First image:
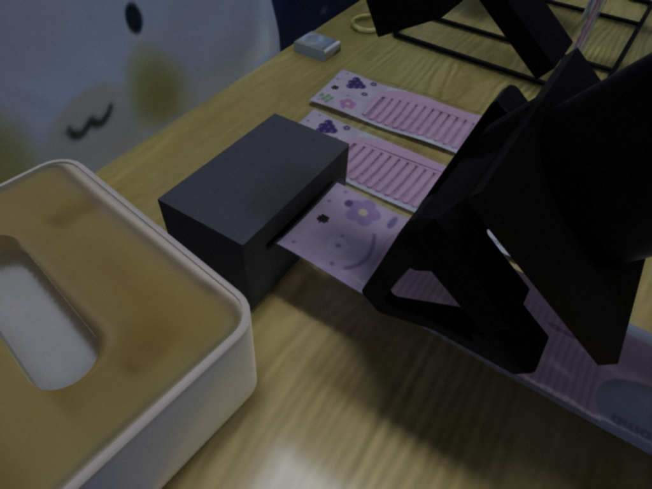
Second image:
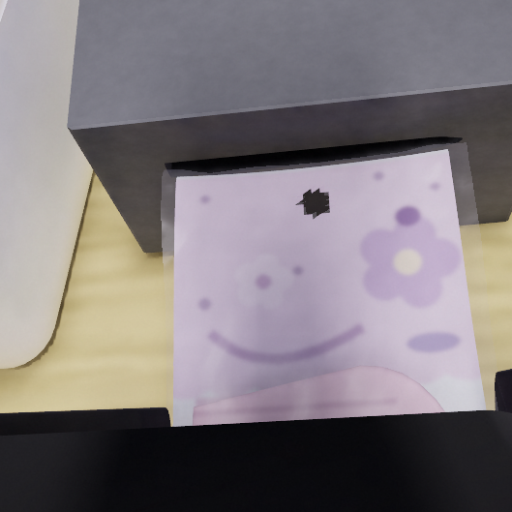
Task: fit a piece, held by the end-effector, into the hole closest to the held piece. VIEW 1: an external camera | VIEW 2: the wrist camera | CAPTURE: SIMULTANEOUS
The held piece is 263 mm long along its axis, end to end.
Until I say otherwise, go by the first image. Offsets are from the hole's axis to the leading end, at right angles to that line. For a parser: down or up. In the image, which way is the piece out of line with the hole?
up
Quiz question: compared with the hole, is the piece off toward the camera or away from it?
Toward it
